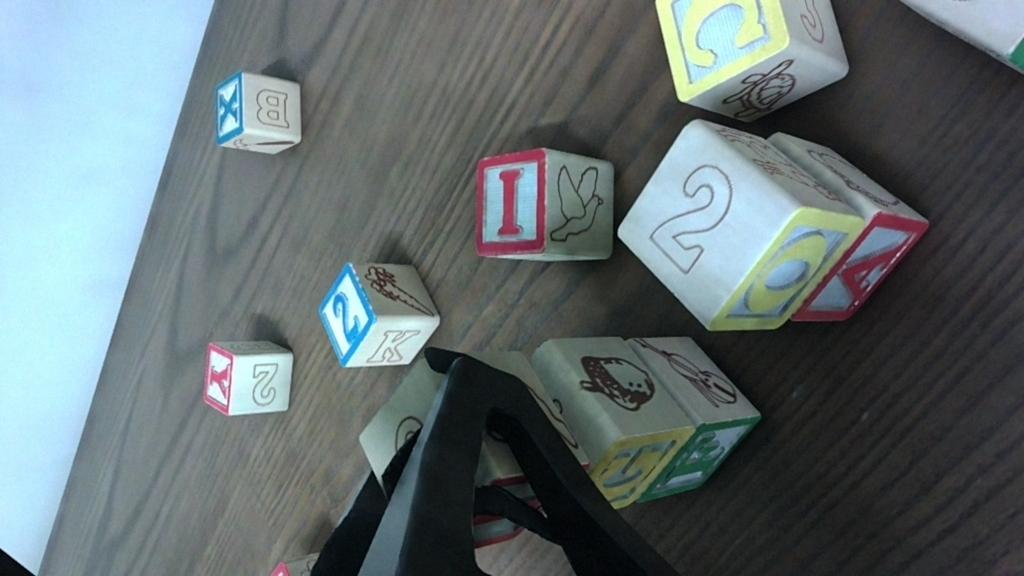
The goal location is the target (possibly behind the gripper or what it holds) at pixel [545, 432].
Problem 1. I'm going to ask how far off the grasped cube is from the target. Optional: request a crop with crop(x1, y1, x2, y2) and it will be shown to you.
crop(320, 150, 670, 500)
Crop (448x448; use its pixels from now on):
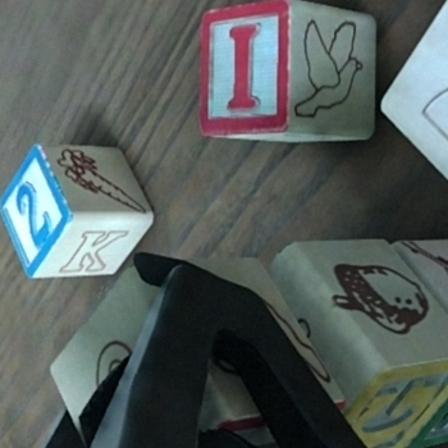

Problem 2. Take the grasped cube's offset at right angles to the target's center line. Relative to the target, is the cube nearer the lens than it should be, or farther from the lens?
Farther

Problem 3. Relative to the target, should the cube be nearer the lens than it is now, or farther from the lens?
Nearer

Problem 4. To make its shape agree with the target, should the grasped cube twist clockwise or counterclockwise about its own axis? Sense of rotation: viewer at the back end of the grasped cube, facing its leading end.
counterclockwise

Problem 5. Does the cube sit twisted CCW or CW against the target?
It sits twisted 5° CW.

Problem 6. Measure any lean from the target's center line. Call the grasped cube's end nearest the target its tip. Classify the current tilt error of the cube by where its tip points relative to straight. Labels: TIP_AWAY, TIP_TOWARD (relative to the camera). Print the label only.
TIP_AWAY

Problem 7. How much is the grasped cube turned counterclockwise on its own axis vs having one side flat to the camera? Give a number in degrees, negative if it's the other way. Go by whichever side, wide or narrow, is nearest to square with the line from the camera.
30

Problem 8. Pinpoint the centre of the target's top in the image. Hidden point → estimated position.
(288, 361)

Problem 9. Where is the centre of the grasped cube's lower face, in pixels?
(256, 377)

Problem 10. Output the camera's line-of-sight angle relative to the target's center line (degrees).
45

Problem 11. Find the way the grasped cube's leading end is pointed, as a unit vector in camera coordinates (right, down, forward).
[0.68, 0.05, 0.73]

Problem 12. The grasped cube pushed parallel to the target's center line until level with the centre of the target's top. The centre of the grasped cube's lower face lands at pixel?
(283, 373)

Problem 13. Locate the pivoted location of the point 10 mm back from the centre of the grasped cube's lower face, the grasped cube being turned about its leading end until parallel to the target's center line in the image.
(213, 384)
